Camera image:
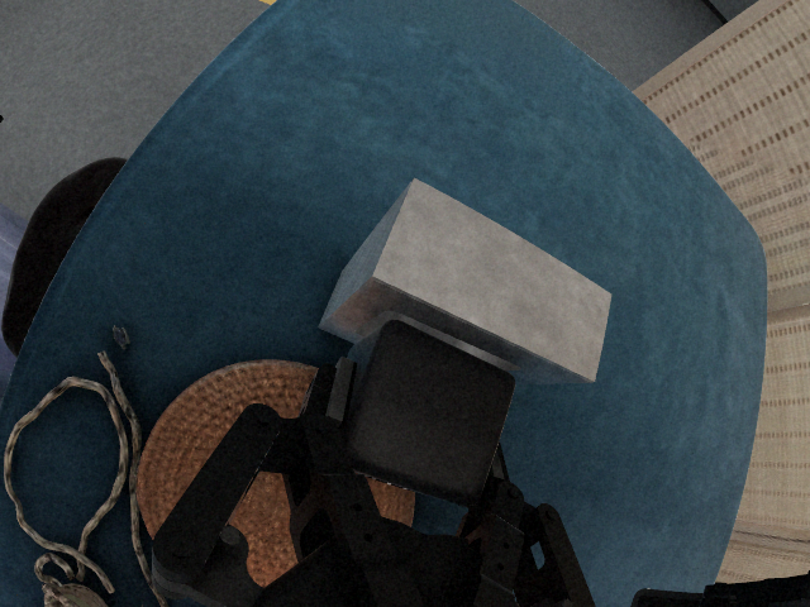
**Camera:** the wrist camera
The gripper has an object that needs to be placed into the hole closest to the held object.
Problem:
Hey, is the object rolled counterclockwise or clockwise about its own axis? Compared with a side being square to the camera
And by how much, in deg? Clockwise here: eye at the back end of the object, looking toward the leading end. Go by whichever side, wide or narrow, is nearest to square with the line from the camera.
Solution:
20° clockwise
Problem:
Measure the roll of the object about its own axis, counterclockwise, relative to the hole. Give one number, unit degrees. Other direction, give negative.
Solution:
0
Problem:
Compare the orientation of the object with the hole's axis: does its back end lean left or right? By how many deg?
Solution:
1° right
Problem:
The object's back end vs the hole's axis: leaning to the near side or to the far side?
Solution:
near side
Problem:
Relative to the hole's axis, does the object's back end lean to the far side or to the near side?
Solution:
near side
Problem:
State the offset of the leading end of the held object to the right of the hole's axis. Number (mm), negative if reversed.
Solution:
0.5
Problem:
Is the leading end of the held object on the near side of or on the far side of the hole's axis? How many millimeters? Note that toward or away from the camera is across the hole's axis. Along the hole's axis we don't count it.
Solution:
Unclear from this view: somewhere between 6.0 mm to the near side and 6.0 mm to the far side. A closer look or another angle would help.
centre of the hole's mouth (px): (427, 348)
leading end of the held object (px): (426, 355)
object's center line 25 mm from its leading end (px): (407, 409)
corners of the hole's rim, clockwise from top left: (349, 330), (390, 308), (526, 369), (450, 373)
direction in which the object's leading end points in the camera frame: [0.32, -0.88, 0.36]
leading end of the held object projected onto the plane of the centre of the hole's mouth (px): (428, 348)
